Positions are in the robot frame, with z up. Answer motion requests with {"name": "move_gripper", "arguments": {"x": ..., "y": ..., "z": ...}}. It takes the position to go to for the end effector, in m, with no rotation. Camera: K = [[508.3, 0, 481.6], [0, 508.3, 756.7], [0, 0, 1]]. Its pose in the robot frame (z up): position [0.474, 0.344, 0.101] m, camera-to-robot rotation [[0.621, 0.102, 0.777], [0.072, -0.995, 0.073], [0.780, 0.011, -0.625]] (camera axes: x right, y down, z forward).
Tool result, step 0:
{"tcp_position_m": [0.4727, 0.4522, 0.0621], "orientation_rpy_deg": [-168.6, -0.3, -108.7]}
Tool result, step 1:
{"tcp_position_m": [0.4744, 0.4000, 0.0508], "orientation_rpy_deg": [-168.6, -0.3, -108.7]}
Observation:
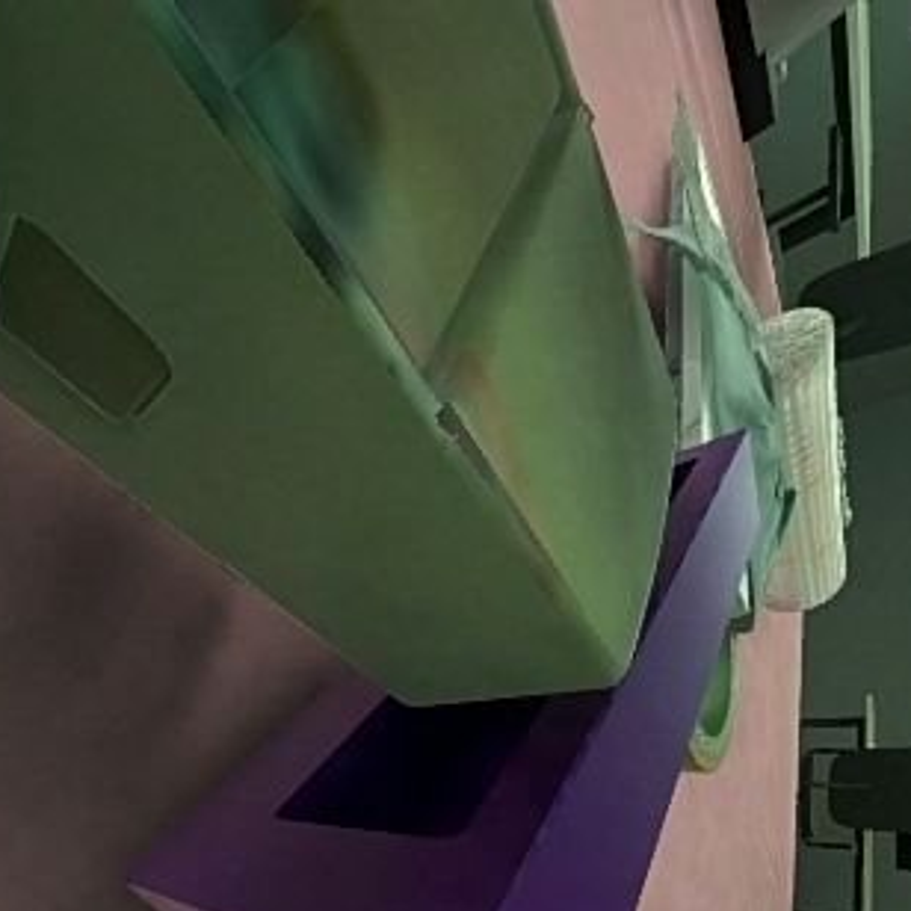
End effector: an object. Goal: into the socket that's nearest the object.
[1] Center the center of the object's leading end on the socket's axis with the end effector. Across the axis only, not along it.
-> {"name": "move_gripper", "arguments": {"x": 0.4615, "y": 0.3861, "z": 0.0373}}

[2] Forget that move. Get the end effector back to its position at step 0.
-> {"name": "move_gripper", "arguments": {"x": 0.4727, "y": 0.4522, "z": 0.0621}}
